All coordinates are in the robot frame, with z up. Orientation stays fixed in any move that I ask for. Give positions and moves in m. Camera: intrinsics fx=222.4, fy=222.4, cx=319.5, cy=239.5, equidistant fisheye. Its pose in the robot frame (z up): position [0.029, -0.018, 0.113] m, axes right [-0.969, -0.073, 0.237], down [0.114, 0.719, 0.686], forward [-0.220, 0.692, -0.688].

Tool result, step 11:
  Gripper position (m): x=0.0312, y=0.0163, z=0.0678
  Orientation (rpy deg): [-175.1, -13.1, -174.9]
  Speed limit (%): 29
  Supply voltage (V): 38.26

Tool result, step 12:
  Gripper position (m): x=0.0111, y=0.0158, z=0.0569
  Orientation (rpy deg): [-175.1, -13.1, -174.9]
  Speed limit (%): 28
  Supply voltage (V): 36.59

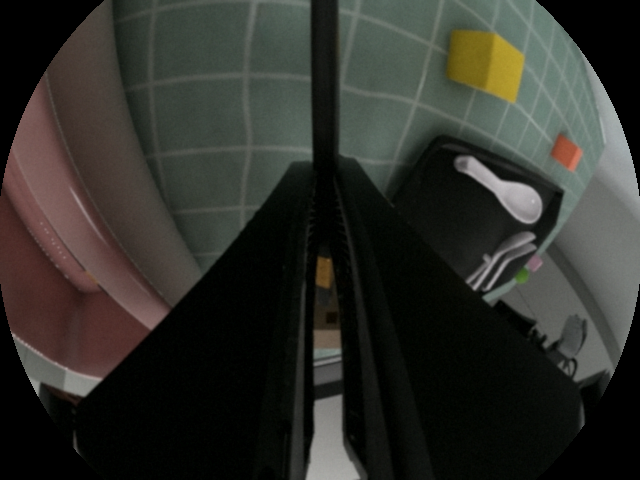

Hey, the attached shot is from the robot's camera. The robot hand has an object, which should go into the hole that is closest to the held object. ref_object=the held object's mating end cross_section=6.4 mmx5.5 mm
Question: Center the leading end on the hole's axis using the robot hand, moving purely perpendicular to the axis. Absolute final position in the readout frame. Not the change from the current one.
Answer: x=0.0075, y=0.0155, z=0.0581
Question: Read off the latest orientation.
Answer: [-175.1, -13.1, -174.9]
